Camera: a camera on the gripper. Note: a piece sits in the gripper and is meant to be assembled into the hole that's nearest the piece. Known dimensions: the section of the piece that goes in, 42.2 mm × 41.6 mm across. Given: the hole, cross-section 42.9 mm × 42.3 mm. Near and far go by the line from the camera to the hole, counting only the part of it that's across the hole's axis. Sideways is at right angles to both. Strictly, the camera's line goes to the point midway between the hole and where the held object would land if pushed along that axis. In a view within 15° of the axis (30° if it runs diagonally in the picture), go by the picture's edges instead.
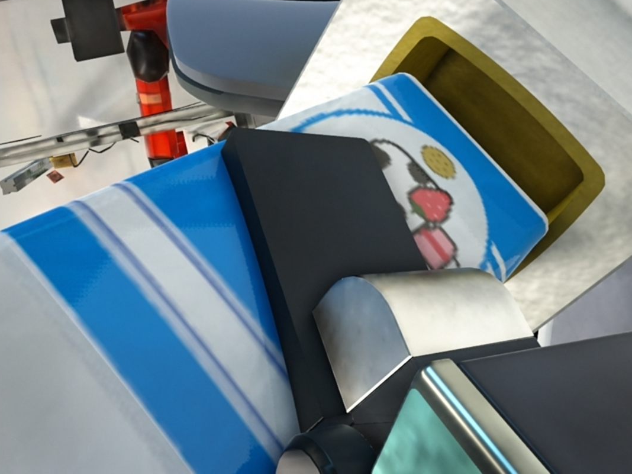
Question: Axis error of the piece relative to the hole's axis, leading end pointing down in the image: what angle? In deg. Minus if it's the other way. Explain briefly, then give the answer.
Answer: Leading end at (422, 201)
50 mm back along its center line: (248, 330)
If it were straight, that would be at (254, 337)
The difference has a component of 9.0 px up in the image
At about 7.13 px/mm, that's 9.0 / 7.13 = 1.3 mm
Its tail end leans asin(1.3 / 50) = 1° that way, so its leading end points down in the image
So: 1
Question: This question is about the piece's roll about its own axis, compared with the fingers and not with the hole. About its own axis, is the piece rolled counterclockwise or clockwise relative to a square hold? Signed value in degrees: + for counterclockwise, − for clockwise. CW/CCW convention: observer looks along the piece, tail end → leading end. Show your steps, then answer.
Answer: Across its leading end, its midline runs from (357, 131) to (491, 275)
Square in the fingers, that would run from (355, 134) to (493, 273)
So it's rolled about 2° clockwise
So: -2
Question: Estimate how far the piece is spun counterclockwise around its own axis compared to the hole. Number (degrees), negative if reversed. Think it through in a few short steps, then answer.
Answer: Across its leading end, its midline runs from (357, 131) to (491, 275)
Matched to the hole, that would run from (355, 134) to (493, 273)
So it's rolled about 2° clockwise
So: -2
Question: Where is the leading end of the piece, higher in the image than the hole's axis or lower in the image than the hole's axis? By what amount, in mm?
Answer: 1.7 mm lower
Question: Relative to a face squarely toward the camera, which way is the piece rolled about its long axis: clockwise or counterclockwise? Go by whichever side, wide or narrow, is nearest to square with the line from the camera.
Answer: Counterclockwise
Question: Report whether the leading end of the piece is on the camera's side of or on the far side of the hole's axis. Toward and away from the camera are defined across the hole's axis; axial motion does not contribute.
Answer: Far side
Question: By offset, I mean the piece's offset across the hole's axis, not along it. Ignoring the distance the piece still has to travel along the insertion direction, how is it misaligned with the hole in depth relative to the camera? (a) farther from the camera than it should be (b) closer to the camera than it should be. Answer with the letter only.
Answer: a
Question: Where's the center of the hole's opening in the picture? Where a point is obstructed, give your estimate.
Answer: (448, 170)
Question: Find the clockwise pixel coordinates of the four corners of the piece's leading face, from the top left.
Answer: (407, 65), (558, 220), (436, 320), (316, 186)
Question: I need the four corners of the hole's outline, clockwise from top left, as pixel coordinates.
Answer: (427, 19), (601, 178), (466, 300), (330, 165)
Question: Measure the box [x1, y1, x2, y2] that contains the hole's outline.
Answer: [330, 19, 601, 300]
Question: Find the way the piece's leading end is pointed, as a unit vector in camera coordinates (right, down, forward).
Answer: [0.55, -0.35, 0.76]
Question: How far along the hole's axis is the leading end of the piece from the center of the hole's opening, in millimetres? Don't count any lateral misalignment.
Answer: 6.0 mm
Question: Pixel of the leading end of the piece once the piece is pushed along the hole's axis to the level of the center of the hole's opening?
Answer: (436, 190)
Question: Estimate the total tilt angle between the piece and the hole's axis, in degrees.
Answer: 1
